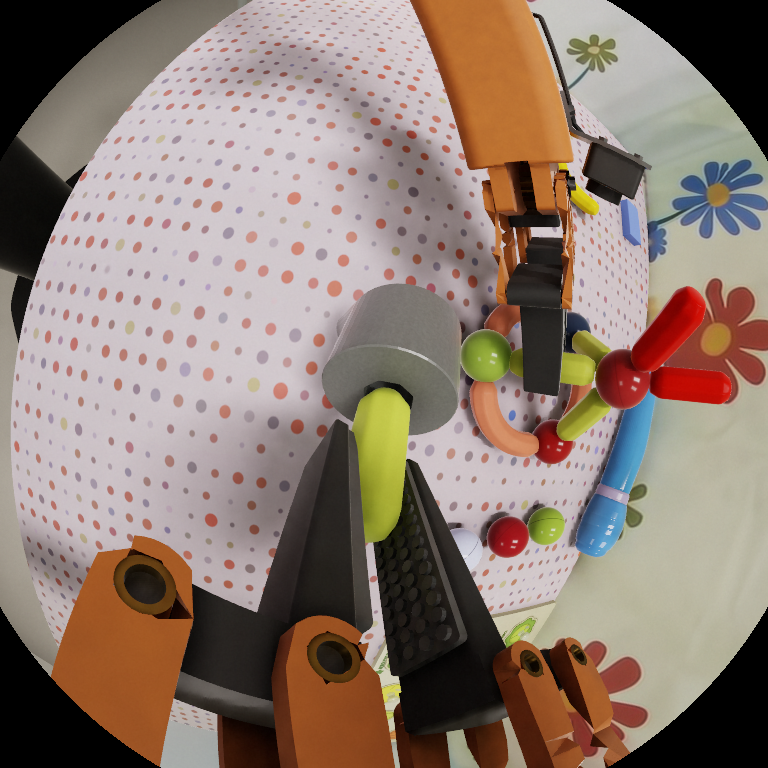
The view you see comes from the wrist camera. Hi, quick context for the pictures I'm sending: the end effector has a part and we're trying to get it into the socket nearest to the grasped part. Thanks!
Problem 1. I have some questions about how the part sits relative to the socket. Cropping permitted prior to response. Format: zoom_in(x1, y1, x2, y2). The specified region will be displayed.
zoom_in(220, 300, 500, 580)
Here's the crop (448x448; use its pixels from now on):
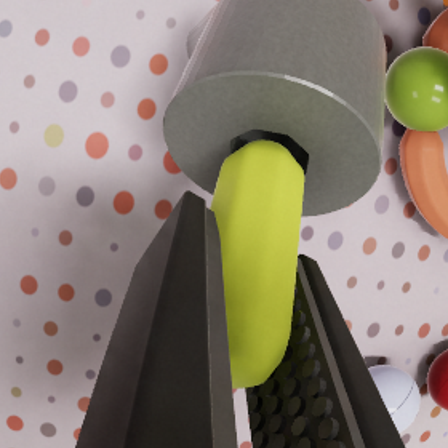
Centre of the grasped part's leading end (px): (265,160)
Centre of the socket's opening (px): (268,157)
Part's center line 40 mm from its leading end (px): (238,306)
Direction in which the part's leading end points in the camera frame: [0.12, -0.59, 0.80]
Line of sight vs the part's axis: 40°
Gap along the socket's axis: 2 mm
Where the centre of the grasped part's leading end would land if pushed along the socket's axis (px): (267,153)
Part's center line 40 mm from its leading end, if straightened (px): (224,324)
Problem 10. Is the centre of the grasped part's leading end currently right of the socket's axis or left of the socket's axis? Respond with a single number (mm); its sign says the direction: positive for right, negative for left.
0
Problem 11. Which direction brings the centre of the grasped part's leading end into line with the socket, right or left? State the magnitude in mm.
0 mm
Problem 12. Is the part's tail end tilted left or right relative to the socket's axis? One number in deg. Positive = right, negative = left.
2
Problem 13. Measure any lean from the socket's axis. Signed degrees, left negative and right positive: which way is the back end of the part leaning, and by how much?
+2°
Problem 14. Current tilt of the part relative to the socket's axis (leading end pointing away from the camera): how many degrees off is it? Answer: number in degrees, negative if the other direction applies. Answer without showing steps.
13
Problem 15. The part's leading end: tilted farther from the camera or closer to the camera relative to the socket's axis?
Farther
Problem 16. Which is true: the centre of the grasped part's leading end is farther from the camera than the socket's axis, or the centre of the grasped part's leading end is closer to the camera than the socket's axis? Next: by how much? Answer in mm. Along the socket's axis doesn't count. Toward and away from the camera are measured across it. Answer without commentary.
Closer, 2 mm
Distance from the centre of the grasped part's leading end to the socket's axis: 2 mm
